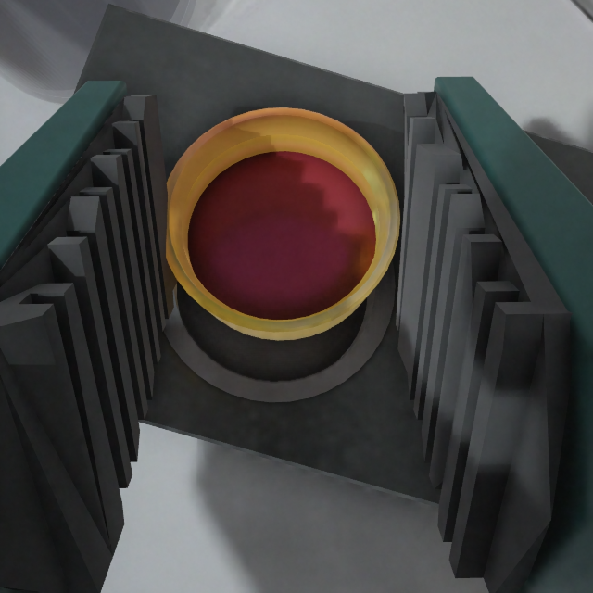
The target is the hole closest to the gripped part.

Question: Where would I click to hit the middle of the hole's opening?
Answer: [275, 279]

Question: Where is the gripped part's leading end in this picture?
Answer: [282, 244]

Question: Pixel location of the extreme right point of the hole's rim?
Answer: [375, 281]

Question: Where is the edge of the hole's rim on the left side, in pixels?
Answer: [173, 277]

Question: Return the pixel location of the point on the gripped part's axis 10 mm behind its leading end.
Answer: [279, 214]

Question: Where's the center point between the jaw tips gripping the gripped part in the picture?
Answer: [282, 189]

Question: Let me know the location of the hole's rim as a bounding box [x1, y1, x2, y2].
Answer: [174, 184, 375, 380]

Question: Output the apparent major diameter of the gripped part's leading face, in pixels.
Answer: 199 px

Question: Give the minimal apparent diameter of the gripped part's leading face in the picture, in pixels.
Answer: 186 px

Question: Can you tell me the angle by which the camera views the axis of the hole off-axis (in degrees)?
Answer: 14 deg

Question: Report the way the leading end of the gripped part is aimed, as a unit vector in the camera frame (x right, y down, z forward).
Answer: [0.01, 0.27, 0.96]

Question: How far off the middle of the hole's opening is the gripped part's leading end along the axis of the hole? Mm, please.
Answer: Unclear when looking along the axis: probably 1 to 12 mm. A look from the side would help.

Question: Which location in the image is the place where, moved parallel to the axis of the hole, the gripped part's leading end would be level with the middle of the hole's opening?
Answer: [277, 264]

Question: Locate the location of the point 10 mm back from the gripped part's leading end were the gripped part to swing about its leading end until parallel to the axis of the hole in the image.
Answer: [288, 220]

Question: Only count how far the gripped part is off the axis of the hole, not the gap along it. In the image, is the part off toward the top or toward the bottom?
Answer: Top

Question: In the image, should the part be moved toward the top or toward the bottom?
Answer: Bottom

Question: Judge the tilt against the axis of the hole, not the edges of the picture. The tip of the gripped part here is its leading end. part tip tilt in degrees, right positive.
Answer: 6

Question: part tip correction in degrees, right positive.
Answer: -6

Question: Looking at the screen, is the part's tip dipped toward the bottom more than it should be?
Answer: Yes

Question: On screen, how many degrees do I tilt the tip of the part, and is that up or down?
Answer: 4°, up
